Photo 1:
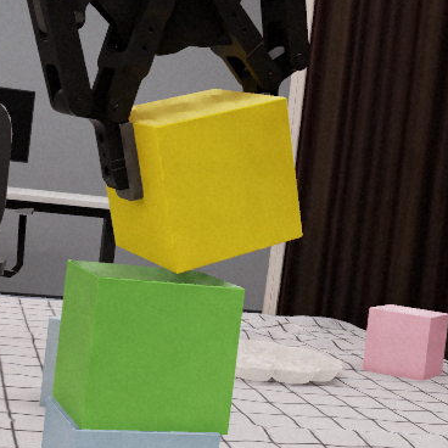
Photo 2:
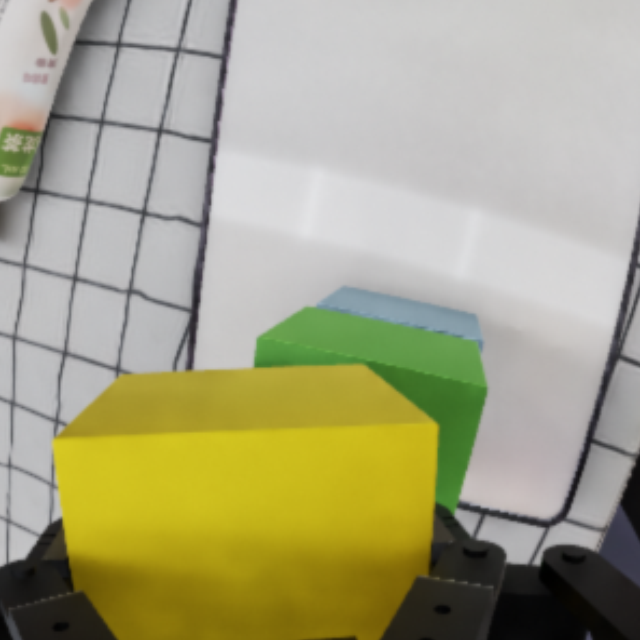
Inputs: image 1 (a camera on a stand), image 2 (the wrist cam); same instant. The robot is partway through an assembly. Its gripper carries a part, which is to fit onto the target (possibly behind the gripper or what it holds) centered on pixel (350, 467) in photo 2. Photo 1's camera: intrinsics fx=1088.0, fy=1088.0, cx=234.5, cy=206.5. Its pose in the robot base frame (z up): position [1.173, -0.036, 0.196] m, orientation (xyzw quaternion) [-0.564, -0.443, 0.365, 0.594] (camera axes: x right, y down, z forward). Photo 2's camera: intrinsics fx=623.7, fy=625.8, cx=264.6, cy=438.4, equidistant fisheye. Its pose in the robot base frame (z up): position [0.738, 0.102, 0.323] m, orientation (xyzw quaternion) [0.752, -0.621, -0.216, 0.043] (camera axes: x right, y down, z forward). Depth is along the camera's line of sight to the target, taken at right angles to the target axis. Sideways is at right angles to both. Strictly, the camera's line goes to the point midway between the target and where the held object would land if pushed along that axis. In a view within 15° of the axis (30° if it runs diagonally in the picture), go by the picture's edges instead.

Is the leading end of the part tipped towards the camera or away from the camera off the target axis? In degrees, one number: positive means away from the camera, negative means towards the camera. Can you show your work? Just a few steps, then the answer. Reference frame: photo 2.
Leading end at (247, 485)
50 mm back along its center line: (251, 560)
If it were straight, that would be at (183, 571)
The difference has a component of 37.0 px towards the camera
At about 3.48 px/mm, that's 37.0 / 3.48 = 10.6 mm
Its tail end leans asin(10.6 / 50) = 12° that way, so its leading end points away from the camera
So: 12
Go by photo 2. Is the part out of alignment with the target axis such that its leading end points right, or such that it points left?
left
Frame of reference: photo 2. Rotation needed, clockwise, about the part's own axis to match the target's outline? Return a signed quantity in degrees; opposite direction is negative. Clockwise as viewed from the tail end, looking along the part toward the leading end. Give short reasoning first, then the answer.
Across its leading end, its midline runs from (130, 489) to (363, 479)
Matched to the target, that would run from (130, 470) to (361, 498)
So it's rolled about 10° counterclockwise
So: 10
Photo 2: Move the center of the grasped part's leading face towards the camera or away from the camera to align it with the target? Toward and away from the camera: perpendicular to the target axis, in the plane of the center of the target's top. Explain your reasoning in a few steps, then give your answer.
Photo 2: leading end at (247, 485), target at (350, 467)
Photo 1: leading end at (206, 241), target at (152, 273)
Let g be the gap along the axis, d the offset away from photo 2's camera, and s the offset to the right in photo 2
s ≈ -24.9 mm
In photo 2 it looks 15.9 mm out along the axis: 0.4 g + 0.9 d + 0.14 s = 15.9
In photo 1 it looks 18.5 mm out along the axis: 1.0 g + 0.1 d = 18.5
Solving: g = 17.1 mm, d = 13.9 mm
So: towards
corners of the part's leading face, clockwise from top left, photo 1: (115, 246), (231, 214), (303, 236), (177, 274)
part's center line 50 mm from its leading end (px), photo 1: (193, 145)
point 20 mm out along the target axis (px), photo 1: (157, 232)
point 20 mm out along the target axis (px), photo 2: (340, 494)
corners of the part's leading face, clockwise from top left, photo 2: (119, 373), (364, 363), (360, 581), (142, 591)
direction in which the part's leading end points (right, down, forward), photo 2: [-0.04, -0.27, 0.96]
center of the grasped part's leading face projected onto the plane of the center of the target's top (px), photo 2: (263, 463)
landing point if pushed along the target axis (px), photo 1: (203, 275)
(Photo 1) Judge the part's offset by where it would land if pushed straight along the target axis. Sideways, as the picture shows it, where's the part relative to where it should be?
Too far right
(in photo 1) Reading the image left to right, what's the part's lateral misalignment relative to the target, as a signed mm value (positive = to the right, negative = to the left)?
+24.9 mm
